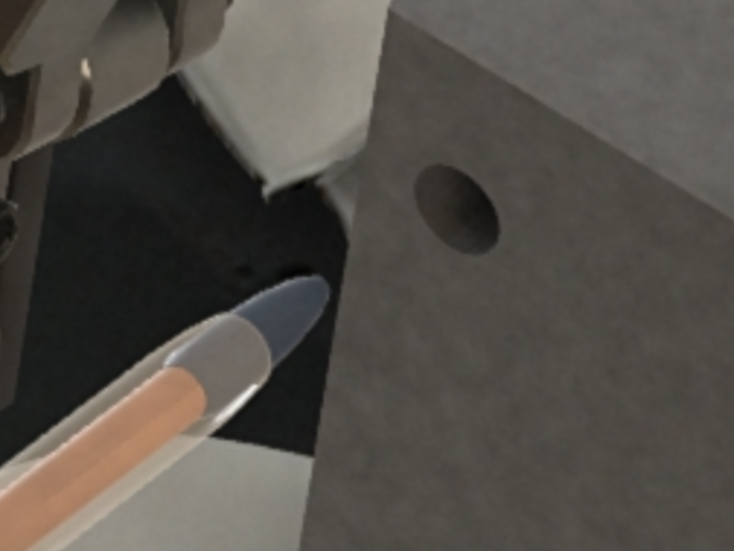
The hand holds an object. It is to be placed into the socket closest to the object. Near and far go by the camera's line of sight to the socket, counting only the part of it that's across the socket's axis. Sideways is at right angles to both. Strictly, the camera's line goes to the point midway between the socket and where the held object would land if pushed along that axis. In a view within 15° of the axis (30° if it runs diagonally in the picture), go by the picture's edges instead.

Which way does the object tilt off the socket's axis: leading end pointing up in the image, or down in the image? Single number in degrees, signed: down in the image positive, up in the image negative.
2
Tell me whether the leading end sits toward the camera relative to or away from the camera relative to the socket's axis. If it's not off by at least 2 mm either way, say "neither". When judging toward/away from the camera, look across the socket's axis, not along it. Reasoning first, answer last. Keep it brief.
Leading end at (323, 284), socket at (456, 209)
Gap along the axis ≈ 17.2 mm
Pushed straight in, it lands at (452, 173)
Its miss has a component of 20.8 px toward the camera
Scale that way ≈ 7.7 px/mm
Offset = 20.8 / 7.7 = 2.7 mm
So: toward
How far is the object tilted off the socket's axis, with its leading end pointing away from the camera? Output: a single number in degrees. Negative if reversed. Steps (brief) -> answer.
If it were straight, the object would be seen about 53° from end-on
It's seen about 49° from end-on
Its rear end leans 53 - 49 = 4° toward the camera, so its leading end points away from the camera
So: 4
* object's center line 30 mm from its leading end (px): (91, 461)
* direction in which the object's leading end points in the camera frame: [0.62, -0.44, 0.65]
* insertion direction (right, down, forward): [0.63, -0.50, 0.60]
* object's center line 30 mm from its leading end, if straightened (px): (89, 485)
